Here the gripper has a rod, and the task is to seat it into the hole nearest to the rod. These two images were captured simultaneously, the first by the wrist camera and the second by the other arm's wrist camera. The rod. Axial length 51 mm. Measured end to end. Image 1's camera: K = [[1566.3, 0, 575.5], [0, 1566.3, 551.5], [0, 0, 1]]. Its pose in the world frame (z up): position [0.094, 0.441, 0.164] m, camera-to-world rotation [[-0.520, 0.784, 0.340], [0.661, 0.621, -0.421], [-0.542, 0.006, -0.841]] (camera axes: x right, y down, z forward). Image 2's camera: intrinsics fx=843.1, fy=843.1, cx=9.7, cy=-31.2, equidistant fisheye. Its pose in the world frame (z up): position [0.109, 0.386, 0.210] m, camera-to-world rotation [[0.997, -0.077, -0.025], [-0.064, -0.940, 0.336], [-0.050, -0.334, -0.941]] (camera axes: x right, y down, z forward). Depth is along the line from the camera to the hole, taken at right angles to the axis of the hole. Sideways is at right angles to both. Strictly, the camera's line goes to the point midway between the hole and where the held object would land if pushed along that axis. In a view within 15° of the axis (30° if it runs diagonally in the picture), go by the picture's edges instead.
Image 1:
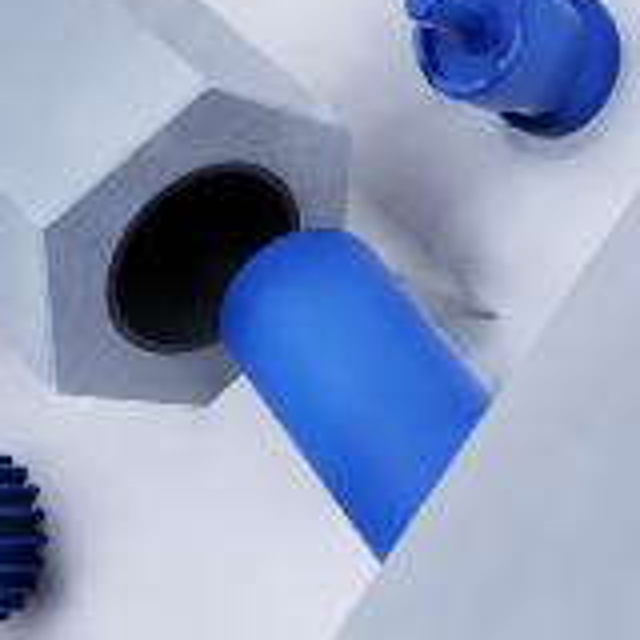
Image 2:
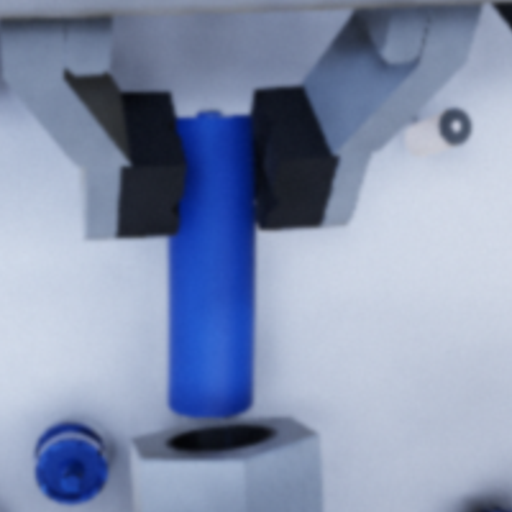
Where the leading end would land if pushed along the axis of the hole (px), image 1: (270, 271)
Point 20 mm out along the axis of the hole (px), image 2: (212, 319)
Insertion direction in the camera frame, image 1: [-0.66, -0.62, 0.42]
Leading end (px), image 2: (210, 406)
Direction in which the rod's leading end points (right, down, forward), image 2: [0.01, 0.98, -0.18]
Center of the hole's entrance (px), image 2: (221, 437)
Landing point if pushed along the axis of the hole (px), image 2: (211, 429)
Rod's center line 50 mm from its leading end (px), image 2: (209, 114)
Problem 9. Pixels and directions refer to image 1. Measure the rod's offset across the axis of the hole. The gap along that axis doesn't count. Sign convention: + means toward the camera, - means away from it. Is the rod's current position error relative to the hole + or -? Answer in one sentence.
The error is -.
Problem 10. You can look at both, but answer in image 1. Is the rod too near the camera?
No
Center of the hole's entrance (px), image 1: (207, 261)
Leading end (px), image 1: (299, 298)
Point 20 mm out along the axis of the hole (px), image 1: (356, 406)
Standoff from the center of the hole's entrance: 4.1 mm
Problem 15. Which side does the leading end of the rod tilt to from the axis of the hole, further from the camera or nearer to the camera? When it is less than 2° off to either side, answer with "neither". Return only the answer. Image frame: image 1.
Further
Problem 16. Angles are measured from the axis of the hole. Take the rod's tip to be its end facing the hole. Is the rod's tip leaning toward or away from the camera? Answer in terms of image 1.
It's leaning away from the camera.
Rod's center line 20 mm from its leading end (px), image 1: (415, 448)
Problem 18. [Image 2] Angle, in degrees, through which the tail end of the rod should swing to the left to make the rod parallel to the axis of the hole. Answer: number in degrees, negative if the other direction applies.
5
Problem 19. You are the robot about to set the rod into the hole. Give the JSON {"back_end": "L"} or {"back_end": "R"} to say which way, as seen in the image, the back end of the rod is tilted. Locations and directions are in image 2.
{"back_end": "R"}
